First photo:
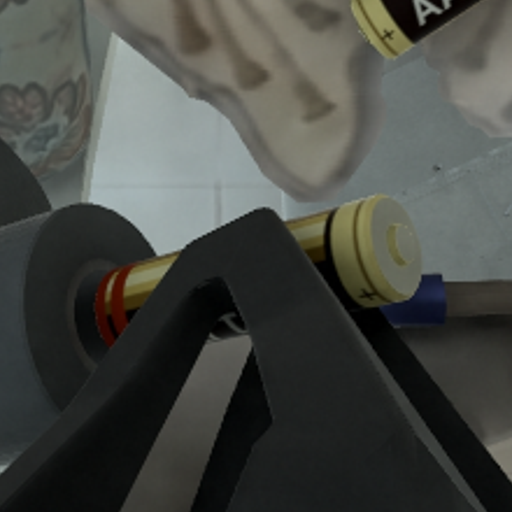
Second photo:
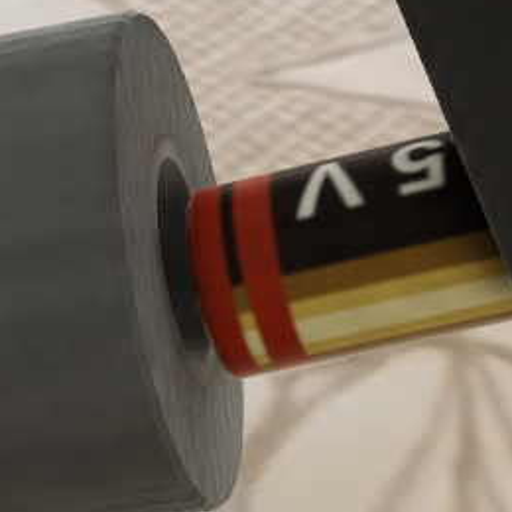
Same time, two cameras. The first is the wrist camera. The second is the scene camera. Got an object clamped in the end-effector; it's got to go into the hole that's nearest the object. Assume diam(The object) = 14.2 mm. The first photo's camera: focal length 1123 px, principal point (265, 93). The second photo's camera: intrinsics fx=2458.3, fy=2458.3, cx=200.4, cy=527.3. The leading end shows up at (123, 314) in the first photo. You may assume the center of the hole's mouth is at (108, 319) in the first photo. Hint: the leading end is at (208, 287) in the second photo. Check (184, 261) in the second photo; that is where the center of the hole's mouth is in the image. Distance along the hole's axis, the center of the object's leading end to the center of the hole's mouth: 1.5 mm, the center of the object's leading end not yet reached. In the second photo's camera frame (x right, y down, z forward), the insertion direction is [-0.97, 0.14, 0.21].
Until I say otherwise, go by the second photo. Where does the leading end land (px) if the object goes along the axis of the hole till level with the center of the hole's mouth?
(189, 290)
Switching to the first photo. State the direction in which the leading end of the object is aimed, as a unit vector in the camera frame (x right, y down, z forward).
[-0.80, 0.29, 0.52]
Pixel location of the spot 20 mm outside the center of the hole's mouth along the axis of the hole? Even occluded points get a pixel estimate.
(214, 292)
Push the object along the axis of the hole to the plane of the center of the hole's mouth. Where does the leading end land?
(116, 315)
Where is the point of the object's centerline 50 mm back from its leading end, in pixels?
(405, 243)
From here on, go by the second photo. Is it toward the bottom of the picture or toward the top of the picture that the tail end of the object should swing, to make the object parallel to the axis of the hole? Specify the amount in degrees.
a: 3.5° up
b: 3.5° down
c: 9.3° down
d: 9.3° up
b
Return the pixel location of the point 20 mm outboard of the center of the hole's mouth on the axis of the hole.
(454, 216)
